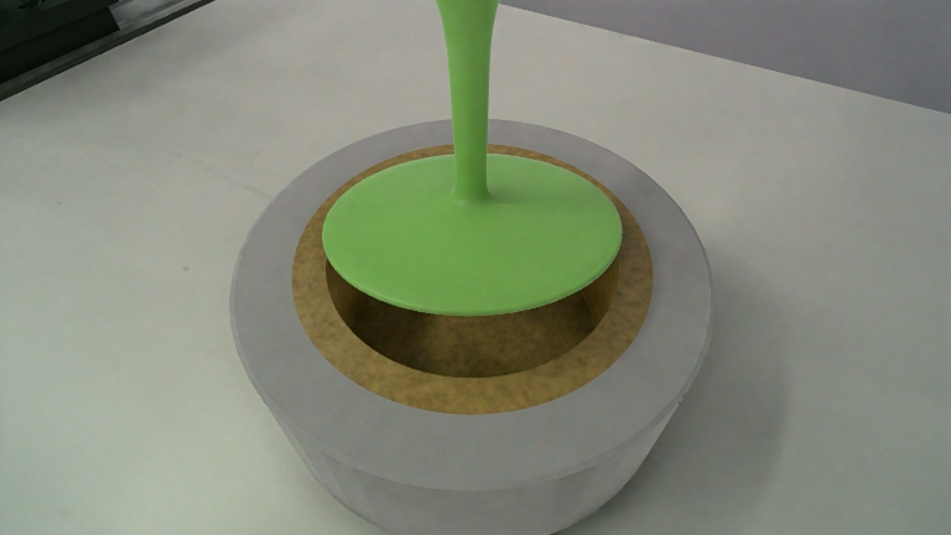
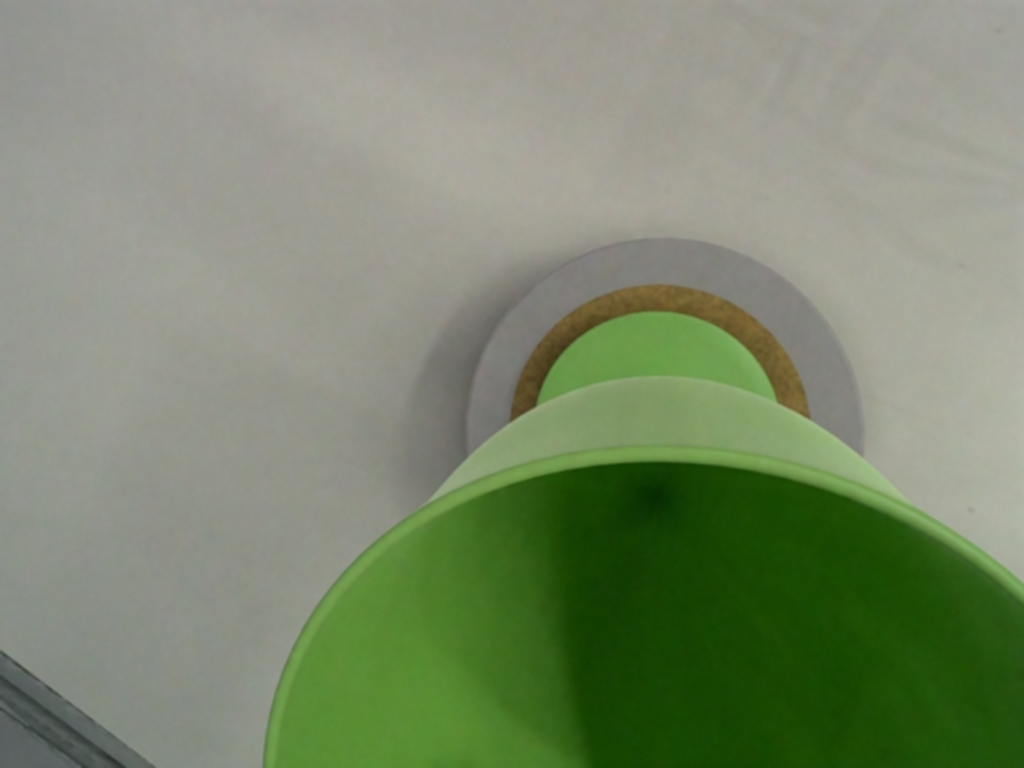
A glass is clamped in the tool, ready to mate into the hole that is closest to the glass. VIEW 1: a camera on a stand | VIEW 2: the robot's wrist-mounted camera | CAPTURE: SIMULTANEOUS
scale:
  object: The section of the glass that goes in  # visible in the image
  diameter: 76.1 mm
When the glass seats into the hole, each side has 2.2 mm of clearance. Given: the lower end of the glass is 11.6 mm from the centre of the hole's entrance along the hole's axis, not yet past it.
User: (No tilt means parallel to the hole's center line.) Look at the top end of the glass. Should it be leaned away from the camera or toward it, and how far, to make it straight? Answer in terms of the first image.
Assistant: Toward the camera, 12.3 degrees

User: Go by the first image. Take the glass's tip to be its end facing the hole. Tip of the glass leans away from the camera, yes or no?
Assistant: No

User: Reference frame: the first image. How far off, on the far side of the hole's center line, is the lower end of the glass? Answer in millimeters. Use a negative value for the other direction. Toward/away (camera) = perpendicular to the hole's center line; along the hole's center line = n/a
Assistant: -1

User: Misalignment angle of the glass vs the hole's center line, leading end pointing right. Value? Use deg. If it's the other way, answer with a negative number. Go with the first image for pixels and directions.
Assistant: 0.7
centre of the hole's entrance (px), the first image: (472,249)
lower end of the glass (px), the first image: (472,220)
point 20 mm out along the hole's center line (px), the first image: (472,194)
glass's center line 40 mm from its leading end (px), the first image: (468,62)
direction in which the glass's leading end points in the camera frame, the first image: [0.01, 0.80, 0.60]
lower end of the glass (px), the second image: (653,431)
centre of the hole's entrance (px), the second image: (654,431)
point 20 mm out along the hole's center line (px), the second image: (653,434)
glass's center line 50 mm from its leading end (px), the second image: (654,480)
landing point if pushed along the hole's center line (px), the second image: (654,430)
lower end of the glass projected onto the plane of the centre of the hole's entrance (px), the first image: (472,250)

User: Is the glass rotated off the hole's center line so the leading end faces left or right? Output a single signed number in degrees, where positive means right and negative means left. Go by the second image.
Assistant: -1.2

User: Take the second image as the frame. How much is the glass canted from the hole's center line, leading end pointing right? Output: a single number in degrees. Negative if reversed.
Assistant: -1.2

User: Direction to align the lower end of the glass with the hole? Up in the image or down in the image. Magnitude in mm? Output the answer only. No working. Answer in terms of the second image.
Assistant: down, 1 mm
